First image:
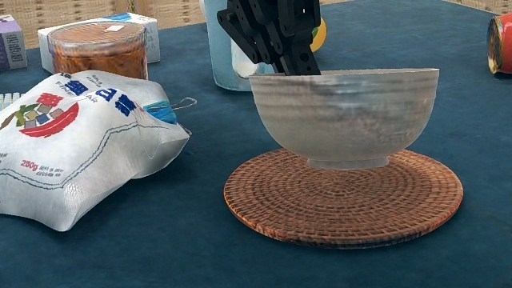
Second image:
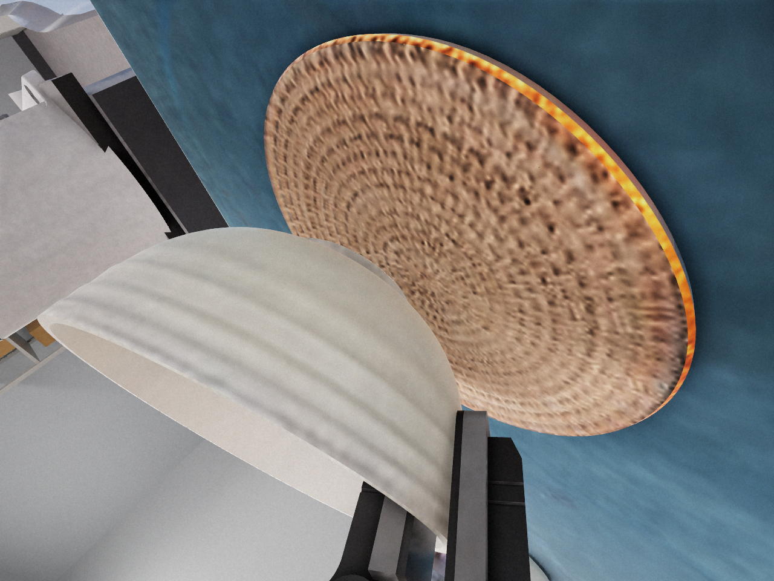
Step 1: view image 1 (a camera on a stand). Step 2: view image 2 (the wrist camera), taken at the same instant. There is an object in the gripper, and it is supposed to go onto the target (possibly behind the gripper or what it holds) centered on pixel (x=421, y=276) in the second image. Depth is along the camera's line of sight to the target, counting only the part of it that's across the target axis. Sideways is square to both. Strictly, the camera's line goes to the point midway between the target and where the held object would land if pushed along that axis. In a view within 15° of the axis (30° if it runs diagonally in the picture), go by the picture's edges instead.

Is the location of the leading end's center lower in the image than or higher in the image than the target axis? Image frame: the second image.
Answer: Higher
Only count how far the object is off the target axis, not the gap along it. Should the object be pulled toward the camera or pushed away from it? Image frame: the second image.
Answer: pulled
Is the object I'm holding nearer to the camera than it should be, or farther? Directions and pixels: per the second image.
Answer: It's farther than it should be.
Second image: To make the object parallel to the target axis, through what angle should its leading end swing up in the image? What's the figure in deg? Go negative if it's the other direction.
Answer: -14
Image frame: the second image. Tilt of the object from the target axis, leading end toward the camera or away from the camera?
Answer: Away
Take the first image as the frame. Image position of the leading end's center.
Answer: (347, 164)
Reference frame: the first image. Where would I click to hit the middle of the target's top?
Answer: (339, 184)
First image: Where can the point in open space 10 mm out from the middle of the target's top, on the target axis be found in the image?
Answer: (339, 170)
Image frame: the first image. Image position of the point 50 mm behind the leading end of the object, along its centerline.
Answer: (345, 83)
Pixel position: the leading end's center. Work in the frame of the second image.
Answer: (344, 291)
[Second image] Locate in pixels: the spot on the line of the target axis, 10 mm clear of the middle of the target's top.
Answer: (403, 294)
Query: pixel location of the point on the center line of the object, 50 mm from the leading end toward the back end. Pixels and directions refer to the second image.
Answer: (262, 423)
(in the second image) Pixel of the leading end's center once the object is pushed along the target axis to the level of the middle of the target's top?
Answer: (383, 255)
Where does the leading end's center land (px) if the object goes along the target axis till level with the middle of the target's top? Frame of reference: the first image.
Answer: (347, 195)
